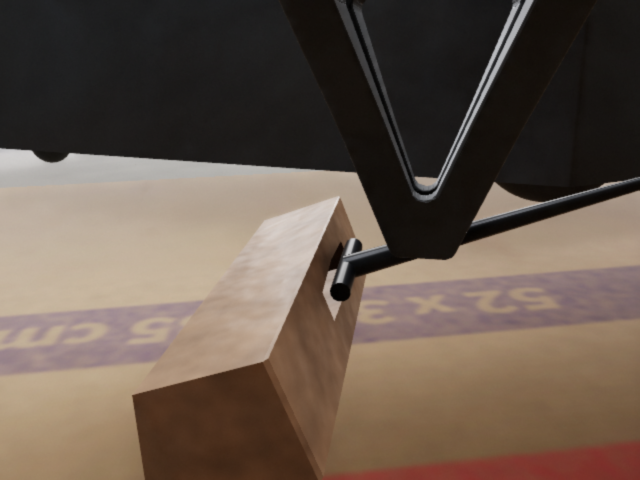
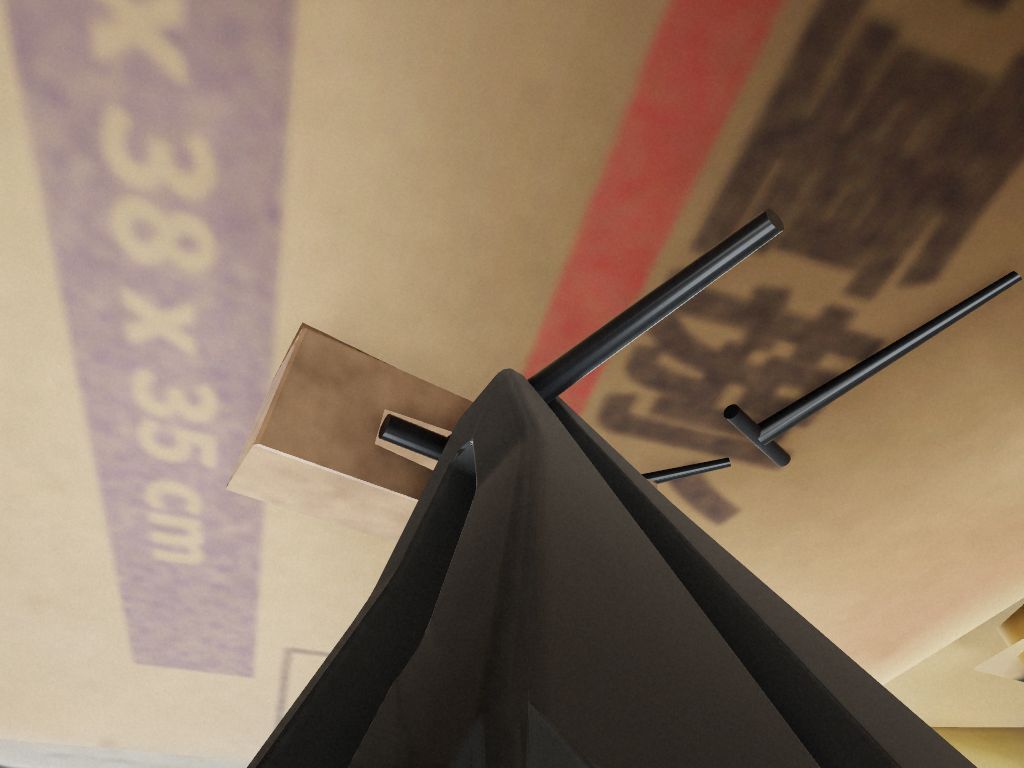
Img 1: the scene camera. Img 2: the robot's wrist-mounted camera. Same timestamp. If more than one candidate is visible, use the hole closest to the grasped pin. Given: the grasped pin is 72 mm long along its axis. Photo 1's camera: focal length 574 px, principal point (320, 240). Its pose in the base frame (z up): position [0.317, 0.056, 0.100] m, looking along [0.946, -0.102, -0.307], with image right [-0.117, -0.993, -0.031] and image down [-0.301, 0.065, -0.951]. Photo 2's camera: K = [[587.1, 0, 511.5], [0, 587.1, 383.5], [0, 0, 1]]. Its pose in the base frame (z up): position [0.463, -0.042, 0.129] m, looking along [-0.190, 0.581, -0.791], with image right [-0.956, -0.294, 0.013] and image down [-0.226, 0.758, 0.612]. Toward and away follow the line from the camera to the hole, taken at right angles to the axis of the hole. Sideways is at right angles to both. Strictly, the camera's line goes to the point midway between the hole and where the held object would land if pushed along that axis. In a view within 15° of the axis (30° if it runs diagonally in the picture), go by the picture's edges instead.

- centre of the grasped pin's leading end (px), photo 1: (338, 269)
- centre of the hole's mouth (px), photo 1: (337, 277)
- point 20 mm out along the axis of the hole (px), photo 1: (415, 254)
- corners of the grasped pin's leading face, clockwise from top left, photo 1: (342, 241), (348, 255), (333, 303), (327, 286)
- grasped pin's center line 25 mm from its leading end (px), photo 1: (436, 241)
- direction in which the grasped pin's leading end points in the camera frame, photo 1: [-0.92, 0.28, 0.27]
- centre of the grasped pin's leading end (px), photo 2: (446, 457)
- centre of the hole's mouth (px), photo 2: (454, 455)
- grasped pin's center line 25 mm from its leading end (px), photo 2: (518, 405)
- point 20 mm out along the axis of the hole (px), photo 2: (509, 416)
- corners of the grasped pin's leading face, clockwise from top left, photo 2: (382, 420), (509, 471), (506, 491), (376, 441)
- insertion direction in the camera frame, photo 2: [-0.54, 0.42, 0.73]
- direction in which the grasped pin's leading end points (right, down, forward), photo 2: [-0.54, 0.42, 0.73]
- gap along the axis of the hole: 0 mm
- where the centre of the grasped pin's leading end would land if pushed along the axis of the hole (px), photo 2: (445, 458)
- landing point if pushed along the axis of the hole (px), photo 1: (337, 270)
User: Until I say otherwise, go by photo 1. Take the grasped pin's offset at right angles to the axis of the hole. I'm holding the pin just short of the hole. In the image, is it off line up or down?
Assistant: up
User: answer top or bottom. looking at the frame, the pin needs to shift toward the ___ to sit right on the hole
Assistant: bottom
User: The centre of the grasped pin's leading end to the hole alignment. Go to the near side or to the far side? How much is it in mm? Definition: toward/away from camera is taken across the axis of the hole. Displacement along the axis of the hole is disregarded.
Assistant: 1 mm to the near side
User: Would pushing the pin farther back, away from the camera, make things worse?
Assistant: Yes
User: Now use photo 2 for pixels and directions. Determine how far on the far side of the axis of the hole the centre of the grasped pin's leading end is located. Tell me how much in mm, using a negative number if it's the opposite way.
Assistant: -2
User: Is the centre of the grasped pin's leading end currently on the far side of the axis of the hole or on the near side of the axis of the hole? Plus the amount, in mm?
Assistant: 2 mm to the near side
